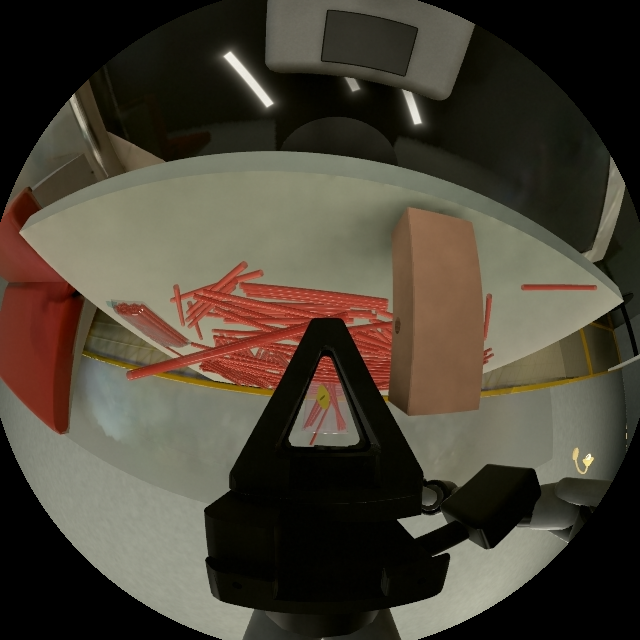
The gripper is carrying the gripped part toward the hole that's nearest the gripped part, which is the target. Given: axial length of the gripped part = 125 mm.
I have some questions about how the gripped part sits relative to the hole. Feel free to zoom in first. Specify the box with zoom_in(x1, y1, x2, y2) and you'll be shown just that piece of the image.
zoom_in(280, 240, 430, 390)
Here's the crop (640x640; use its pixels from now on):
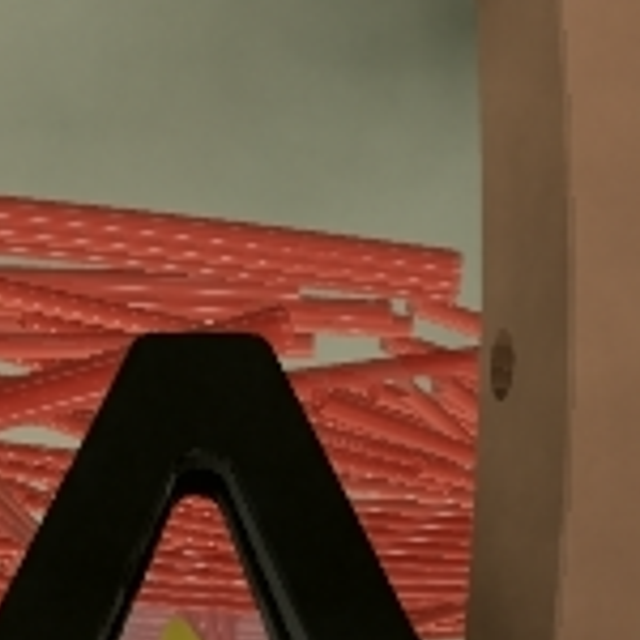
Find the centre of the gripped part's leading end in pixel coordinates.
[286, 327]
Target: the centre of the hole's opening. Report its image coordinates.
[501, 364]
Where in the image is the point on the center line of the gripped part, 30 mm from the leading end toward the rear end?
[30, 397]
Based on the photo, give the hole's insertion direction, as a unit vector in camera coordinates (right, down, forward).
[1.00, 0.06, 0.00]
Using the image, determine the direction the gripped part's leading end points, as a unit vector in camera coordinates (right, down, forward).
[0.96, -0.26, 0.13]
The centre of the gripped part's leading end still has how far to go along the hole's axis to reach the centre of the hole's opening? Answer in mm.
25.5 mm
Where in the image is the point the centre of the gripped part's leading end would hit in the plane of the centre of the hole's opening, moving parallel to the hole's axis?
[498, 341]
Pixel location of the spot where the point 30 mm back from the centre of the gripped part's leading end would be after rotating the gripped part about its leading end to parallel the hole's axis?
[24, 310]
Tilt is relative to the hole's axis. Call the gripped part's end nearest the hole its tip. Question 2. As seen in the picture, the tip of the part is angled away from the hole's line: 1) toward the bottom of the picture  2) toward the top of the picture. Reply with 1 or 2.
2
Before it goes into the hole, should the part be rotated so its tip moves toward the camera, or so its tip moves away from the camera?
It should be rotated so its tip moves toward the camera.
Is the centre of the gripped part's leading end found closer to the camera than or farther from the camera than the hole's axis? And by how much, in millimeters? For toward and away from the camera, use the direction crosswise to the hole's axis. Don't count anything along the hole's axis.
Farther, 1.8 mm
